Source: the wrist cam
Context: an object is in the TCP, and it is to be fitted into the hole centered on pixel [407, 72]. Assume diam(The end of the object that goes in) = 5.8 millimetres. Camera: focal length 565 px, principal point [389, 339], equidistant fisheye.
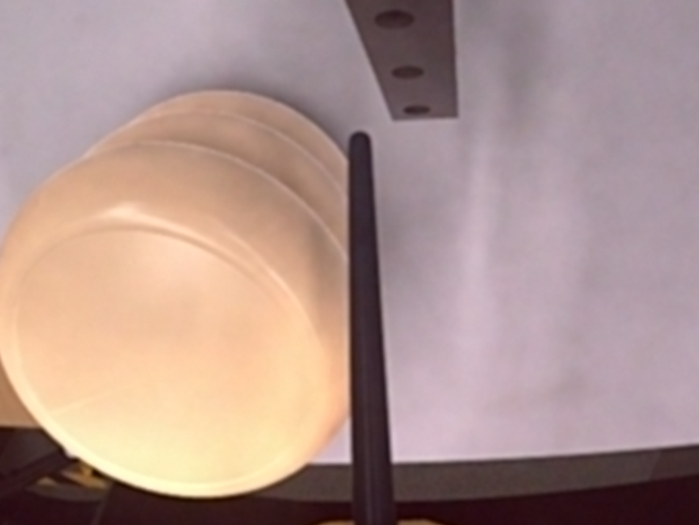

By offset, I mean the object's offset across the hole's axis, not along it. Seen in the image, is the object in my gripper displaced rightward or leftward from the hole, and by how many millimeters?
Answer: Leftward, 9.3 mm
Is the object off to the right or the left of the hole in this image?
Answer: The left
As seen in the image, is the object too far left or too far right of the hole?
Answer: Too far left
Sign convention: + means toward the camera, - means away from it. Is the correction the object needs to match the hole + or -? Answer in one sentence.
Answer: The correction is -.
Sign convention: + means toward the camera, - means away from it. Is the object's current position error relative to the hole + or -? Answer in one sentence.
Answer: The error is +.
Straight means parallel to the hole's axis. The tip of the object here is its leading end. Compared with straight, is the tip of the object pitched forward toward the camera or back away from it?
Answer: The tip is pitched back away from the camera.
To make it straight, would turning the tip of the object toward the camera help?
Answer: Yes
